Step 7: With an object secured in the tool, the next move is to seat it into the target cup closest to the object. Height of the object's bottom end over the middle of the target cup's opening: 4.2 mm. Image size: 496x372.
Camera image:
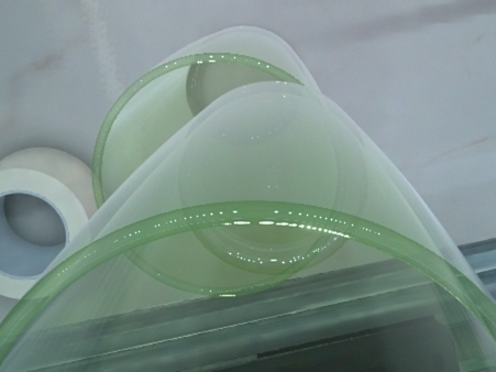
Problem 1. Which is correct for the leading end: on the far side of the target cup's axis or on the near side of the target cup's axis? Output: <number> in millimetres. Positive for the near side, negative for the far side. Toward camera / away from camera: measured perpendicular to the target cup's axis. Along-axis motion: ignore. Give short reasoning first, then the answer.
Leading end at (273, 173), target cup at (218, 179)
Gap along the axis ≈ 4.2 mm
Pushed straight in, it lands at (274, 168)
Its miss has a component of 20.3 px to the near side
Scale that way ≈ 2.95 px/mm
Offset = 20.3 / 2.95 = 6.9 mm
Answer: +6.9
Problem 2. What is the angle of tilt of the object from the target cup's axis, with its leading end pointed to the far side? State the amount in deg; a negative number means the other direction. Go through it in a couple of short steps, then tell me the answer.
If it were straight, the object would be seen about 19° from end-on
It's seen about 18° from end-on
Its back end leans 19 - 18 = 1° to the near side, so its leading end points to the far side
Answer: +1
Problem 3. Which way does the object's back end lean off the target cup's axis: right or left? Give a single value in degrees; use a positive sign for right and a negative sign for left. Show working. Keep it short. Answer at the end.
Leading end at (273, 173)
50 mm back along its center line: (270, 235)
If it were straight, that would be at (268, 239)
The difference has a component of 1.2 px right
At about 3.96 px/mm, that's 1.2 / 3.96 = 0.3 mm
Its back end leans asin(0.3 / 50) = 0° that way
Answer: 0
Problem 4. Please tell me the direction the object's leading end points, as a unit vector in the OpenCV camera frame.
[0.00, -0.16, 0.99]
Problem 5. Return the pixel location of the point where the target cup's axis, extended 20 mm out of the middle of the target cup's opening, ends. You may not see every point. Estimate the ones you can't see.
(212, 202)
